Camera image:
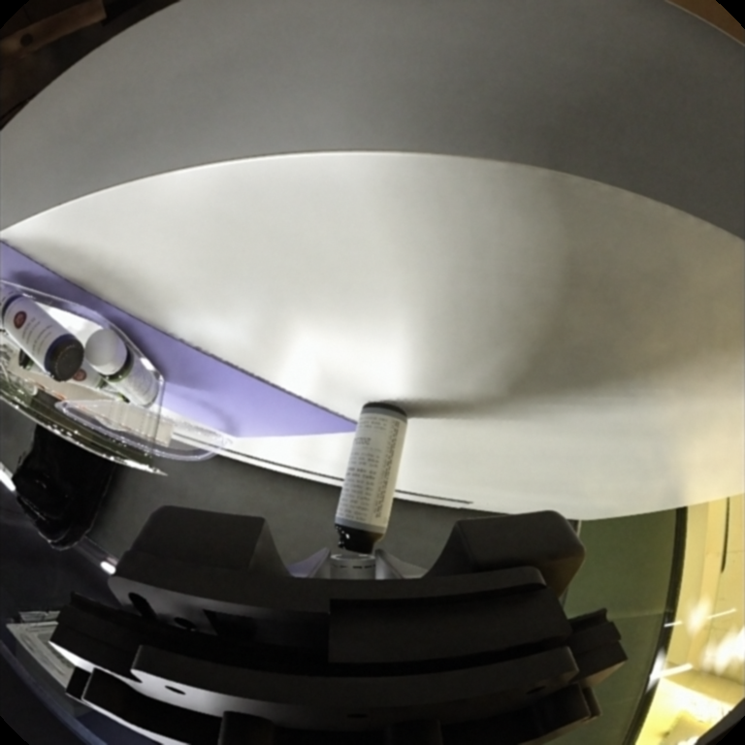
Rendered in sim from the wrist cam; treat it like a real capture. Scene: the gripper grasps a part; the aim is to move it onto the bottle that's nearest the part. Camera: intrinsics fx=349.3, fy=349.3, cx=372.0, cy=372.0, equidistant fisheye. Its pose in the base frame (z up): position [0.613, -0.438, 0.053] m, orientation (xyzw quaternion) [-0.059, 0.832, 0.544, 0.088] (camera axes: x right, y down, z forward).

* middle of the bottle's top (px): [354, 550]
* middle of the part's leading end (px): [353, 557]
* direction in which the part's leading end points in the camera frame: [0.01, -0.92, 0.39]
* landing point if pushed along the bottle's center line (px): [354, 549]
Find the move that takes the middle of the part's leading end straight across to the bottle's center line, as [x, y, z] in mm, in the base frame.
[-0.1, -0.4, 0.0]
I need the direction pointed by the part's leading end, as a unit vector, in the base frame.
[0.20, -0.01, -0.98]
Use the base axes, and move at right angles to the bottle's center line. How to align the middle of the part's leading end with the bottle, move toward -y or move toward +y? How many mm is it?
Unclear from this view: probably between 9.0 mm -y and 10.0 mm +y. I'd look again from closer, or from another side.
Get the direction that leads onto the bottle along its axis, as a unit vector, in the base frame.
[0.00, 0.00, -1.00]
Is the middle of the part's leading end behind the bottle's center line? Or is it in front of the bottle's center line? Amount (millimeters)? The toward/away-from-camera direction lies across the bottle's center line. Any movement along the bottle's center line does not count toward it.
Unclear from this view: probably between 5.0 mm in front and 15.0 mm behind. A closer look or another angle would help.
